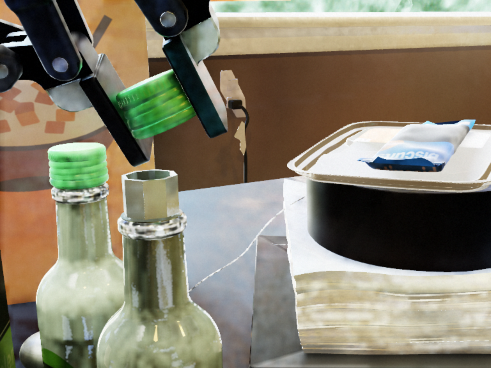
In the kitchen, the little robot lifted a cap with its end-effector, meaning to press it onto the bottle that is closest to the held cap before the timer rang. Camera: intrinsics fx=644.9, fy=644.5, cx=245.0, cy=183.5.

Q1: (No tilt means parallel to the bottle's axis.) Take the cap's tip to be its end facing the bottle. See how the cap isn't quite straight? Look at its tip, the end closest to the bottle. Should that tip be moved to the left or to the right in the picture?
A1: Left

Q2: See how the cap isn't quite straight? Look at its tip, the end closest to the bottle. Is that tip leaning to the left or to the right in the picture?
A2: Right

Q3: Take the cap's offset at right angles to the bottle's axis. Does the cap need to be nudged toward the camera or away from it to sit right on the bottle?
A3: Away from it

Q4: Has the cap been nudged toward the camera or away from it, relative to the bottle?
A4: Toward it
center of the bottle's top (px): (149,175)
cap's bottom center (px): (168,125)
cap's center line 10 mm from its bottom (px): (156,99)
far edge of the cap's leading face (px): (168,122)
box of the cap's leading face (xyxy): [135, 110, 202, 141]
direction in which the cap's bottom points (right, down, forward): [0.39, 0.89, 0.23]
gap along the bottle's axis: 18.5 mm
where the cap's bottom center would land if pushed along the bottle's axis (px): (171,177)
